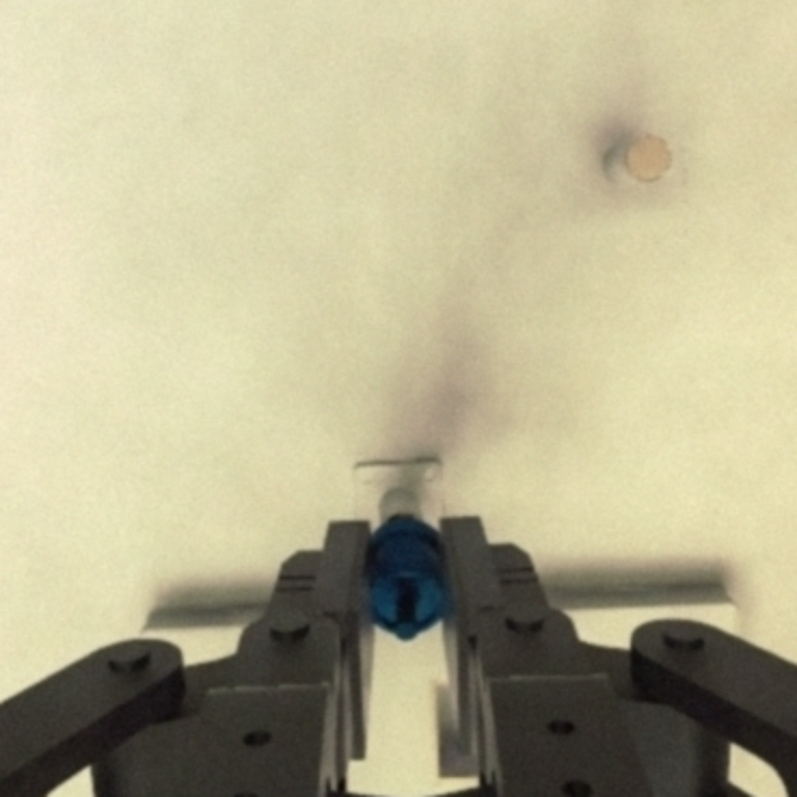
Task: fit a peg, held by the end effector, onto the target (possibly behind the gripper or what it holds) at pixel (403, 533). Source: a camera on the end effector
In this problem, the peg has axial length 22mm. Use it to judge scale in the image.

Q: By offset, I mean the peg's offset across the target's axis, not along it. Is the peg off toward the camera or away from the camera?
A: away from the camera
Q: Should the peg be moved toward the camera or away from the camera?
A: toward the camera
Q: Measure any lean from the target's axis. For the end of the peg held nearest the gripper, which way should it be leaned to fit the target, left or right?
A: right
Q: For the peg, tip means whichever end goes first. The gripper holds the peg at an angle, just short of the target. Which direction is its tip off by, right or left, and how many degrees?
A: Right, 2.8 degrees
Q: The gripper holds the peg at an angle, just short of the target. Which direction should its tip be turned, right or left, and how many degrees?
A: Left, 2.8 degrees
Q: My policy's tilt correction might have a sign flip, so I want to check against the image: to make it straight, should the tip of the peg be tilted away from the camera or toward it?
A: The tip should be tilted away from the camera.
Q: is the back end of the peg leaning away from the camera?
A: yes
